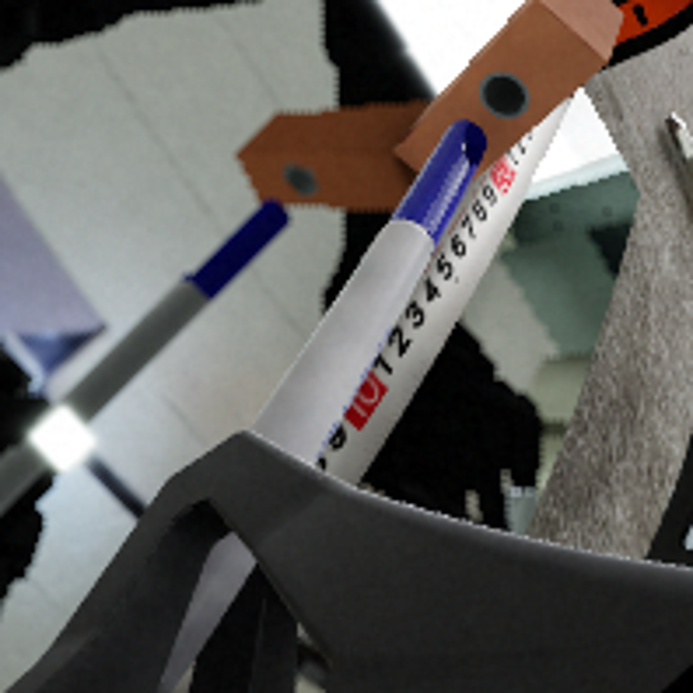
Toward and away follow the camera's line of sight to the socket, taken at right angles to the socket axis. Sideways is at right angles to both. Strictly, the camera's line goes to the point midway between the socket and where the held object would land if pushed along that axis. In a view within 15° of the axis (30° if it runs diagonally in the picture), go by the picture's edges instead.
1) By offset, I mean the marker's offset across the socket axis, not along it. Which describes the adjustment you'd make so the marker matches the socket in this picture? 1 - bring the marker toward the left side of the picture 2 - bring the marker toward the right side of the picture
2
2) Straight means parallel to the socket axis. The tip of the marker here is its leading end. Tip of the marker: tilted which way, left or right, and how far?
2° to the left
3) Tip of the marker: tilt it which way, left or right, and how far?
2° to the right
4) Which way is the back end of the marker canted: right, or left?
It's canted right.
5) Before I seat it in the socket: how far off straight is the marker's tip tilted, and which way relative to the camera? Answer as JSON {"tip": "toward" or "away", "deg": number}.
{"tip": "away", "deg": 6}
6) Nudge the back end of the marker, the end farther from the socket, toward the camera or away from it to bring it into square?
Away from it
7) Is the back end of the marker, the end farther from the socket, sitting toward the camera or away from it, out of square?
Toward the camera
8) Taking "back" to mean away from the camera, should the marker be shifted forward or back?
forward
